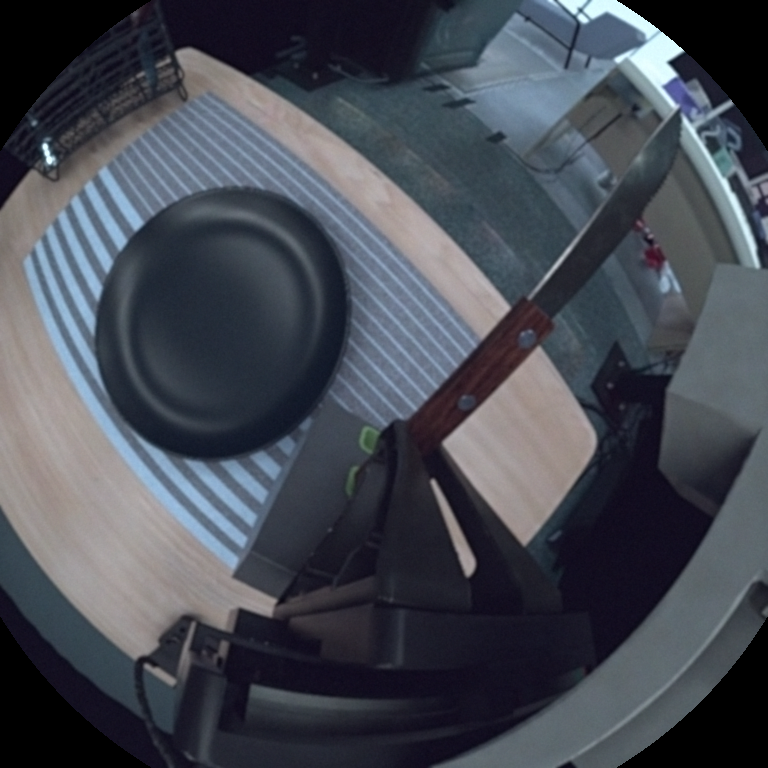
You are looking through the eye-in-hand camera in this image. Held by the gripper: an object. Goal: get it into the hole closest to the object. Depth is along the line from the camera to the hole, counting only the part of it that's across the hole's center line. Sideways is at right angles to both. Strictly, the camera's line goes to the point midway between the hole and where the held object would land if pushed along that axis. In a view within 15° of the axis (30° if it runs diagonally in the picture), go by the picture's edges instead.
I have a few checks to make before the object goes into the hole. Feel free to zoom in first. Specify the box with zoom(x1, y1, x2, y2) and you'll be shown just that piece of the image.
zoom(300, 380, 480, 560)
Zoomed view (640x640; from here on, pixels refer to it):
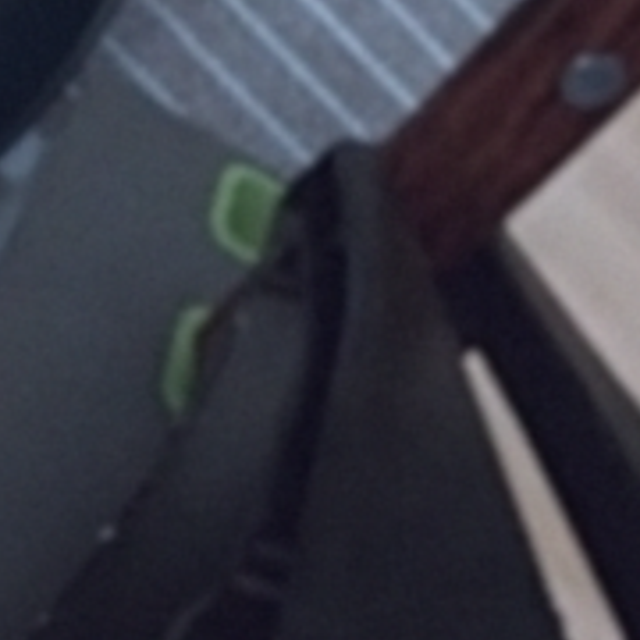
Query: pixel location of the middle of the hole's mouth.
(251, 390)
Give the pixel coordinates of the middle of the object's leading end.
(236, 376)
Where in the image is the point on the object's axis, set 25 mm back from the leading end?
(351, 271)
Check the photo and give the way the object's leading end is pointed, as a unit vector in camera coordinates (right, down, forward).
[-0.54, 0.67, 0.52]
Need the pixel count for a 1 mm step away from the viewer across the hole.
5.1
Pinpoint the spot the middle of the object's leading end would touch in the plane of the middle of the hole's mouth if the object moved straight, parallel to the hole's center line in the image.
(210, 402)
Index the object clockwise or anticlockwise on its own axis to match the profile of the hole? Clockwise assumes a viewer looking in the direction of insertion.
Clockwise
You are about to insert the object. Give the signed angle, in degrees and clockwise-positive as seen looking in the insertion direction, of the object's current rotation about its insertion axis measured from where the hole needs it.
-13°
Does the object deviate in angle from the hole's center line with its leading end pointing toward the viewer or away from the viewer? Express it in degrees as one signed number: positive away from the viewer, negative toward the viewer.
4
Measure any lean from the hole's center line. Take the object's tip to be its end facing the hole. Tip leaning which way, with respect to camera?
Away from the camera.
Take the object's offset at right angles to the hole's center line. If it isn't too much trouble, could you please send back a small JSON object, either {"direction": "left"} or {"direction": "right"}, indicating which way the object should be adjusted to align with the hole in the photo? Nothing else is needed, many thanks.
{"direction": "right"}
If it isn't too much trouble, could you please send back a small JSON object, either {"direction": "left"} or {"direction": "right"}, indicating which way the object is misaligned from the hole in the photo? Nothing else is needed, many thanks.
{"direction": "left"}
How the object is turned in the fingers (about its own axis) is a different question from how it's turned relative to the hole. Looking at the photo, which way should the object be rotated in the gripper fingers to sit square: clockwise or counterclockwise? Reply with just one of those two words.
clockwise
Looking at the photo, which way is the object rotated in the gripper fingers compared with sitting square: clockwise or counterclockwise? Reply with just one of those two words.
counterclockwise
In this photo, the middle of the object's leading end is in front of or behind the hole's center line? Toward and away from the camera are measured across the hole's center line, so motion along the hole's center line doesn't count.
In front
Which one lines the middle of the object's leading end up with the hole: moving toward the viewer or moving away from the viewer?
Away
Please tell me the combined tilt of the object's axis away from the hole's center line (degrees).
5
